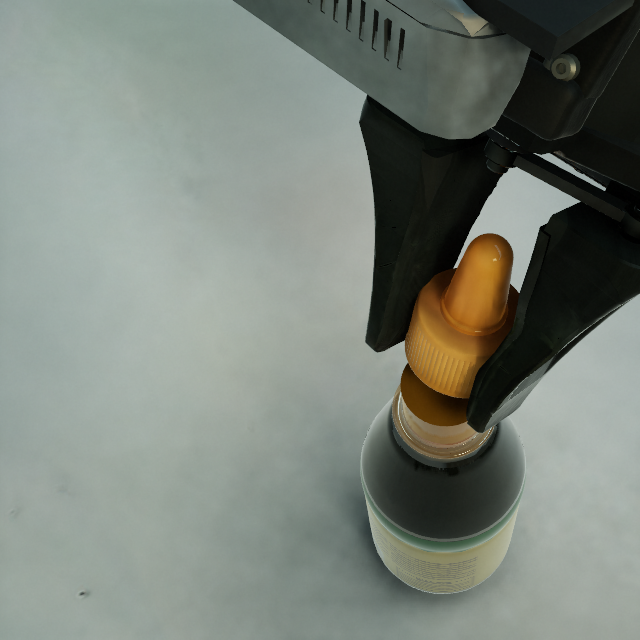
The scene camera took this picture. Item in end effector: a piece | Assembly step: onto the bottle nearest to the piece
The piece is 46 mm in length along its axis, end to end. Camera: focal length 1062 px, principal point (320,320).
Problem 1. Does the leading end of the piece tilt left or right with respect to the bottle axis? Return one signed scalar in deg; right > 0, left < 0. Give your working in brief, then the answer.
Leading end at (459,351)
30 mm back along its center line: (480,284)
If it were straight, that would be at (462,301)
The difference has a component of 17.6 px right
At about 4.01 px/mm, that's 17.6 / 4.01 = 4.4 mm
Its upper end leans asin(4.4 / 30) = 8° that way, so its leading end points left
Answer: -8
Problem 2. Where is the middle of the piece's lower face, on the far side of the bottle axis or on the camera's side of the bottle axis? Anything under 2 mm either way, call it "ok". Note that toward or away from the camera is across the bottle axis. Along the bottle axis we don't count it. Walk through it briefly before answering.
Leading end at (459,351), bottle at (445,384)
Gap along the axis ≈ 10.7 mm
Pushed straight on, it lands at (458,367)
Its miss has a component of 17.6 px away from the camera
Scale that way ≈ 3.23 px/mm
Offset = 17.6 / 3.23 = 5.4 mm
Answer: Far side
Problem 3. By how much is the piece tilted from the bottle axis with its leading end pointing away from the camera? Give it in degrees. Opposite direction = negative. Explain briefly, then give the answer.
If it were straight, the piece would be seen about 25° from end-on
It's seen about 36° from end-on
Its upper end leans 36 - 25 = 11° away from the camera, so its leading end points towards the camera
Answer: -11
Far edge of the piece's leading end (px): (460,307)
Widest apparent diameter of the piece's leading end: 113 px
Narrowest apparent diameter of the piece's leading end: 90 px
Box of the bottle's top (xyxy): [400, 344, 490, 426]
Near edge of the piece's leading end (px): (459,399)
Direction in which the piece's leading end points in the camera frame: [-0.07, 0.59, 0.80]
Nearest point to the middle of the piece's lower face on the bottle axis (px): (445,369)
